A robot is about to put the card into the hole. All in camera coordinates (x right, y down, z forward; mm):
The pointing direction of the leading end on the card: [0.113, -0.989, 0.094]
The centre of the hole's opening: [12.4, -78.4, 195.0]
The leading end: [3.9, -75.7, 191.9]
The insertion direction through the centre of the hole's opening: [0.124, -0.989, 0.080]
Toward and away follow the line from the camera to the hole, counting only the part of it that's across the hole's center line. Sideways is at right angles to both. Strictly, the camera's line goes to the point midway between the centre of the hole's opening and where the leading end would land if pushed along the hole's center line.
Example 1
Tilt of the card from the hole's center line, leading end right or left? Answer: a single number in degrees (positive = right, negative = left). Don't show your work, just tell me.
-1
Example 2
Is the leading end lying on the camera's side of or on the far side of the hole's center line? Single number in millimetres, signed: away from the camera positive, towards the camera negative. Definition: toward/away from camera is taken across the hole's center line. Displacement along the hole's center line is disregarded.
-2.8
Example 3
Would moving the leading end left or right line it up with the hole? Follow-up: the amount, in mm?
8.1 mm right
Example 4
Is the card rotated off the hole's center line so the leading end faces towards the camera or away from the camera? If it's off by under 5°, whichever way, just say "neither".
neither
